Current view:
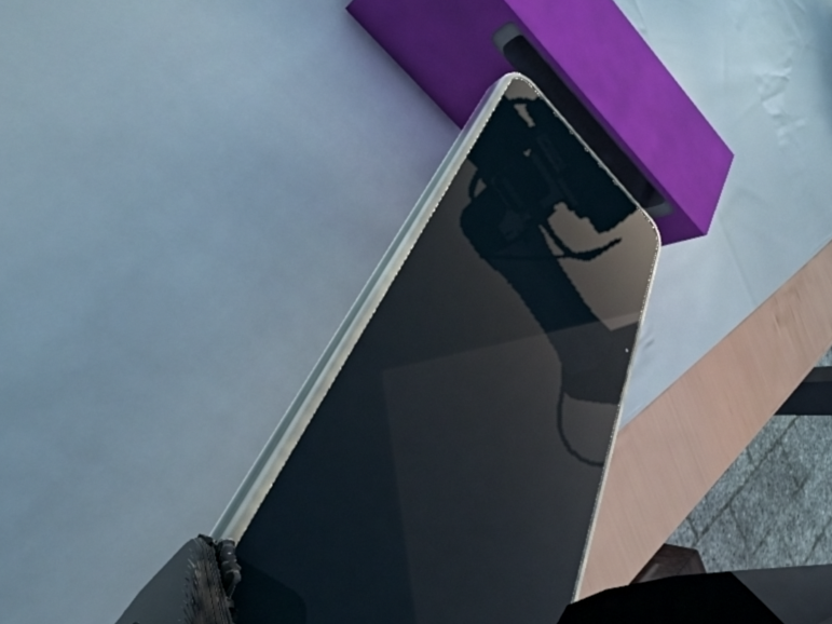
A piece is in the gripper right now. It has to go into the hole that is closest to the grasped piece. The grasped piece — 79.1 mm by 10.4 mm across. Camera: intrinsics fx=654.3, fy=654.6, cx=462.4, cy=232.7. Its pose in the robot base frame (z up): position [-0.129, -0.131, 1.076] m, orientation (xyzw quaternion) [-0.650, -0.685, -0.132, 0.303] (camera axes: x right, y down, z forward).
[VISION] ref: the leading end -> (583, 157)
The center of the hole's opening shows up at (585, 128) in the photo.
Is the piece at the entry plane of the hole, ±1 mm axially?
No

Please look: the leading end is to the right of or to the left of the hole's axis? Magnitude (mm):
4.1 mm right

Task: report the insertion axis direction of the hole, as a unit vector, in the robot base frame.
[-0.81, 0.58, 0.00]

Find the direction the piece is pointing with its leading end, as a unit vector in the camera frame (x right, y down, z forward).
[0.36, -0.67, 0.65]

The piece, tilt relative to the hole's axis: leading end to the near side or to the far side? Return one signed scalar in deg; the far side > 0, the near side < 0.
8

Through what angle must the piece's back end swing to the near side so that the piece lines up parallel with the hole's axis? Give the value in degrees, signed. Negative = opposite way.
-8

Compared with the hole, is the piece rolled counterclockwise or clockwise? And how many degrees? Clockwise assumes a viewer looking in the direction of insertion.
0 degrees

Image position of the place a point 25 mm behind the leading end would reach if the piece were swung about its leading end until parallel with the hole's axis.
(555, 211)

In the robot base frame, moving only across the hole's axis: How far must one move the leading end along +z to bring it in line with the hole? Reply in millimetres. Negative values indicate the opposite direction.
-4.6

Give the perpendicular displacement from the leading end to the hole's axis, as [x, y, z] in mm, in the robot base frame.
[-1.3, -1.8, -4.6]

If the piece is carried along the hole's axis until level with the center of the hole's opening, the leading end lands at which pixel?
(599, 128)

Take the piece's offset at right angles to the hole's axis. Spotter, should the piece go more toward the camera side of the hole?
No

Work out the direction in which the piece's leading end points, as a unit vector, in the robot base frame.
[-0.80, 0.58, -0.15]

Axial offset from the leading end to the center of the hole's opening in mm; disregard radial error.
15.3 mm

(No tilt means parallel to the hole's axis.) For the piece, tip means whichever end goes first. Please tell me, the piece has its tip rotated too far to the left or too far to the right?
Too far to the left.

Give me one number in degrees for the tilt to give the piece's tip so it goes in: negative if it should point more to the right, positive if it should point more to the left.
-4°

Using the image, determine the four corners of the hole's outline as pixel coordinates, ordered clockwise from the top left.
(499, 48), (520, 33), (666, 202), (641, 210)
